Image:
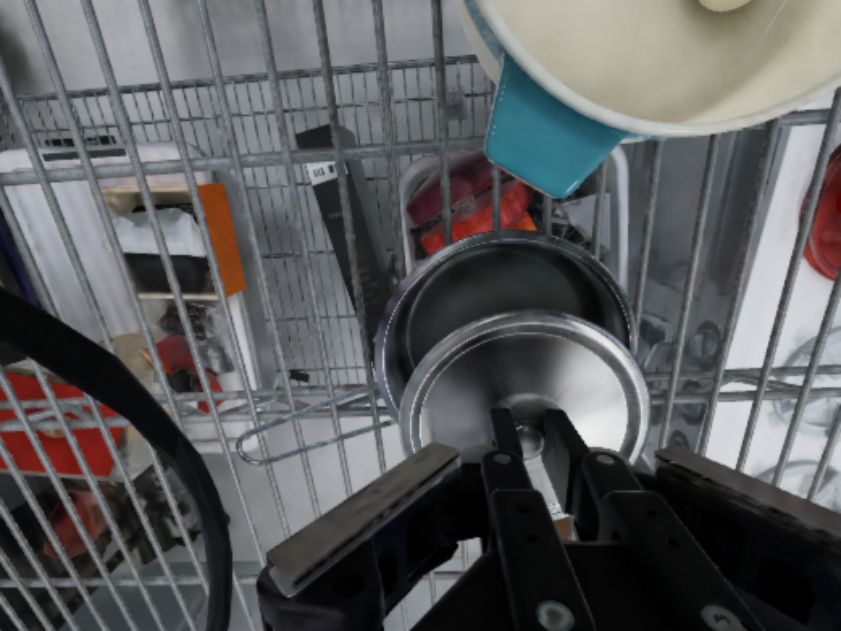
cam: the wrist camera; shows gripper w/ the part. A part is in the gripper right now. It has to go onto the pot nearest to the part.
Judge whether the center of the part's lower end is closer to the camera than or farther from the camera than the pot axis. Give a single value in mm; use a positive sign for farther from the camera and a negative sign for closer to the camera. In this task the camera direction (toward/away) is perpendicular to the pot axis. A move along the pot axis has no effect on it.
+27

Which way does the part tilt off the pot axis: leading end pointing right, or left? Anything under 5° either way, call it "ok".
ok

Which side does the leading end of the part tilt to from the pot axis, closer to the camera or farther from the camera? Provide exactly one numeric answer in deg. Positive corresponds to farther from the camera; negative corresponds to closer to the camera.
-1

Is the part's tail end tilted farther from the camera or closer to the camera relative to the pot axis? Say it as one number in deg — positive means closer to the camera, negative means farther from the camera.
-1
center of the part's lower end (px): [521, 429]
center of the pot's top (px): [505, 366]
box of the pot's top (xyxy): [376, 230, 638, 473]
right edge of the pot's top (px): [639, 327]
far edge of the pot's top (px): [535, 469]
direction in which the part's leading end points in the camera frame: [0.05, -0.43, 0.90]
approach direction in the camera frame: [0.04, -0.42, 0.91]
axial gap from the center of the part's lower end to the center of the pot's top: 2 mm
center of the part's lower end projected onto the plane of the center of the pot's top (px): [521, 426]
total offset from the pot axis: 27 mm
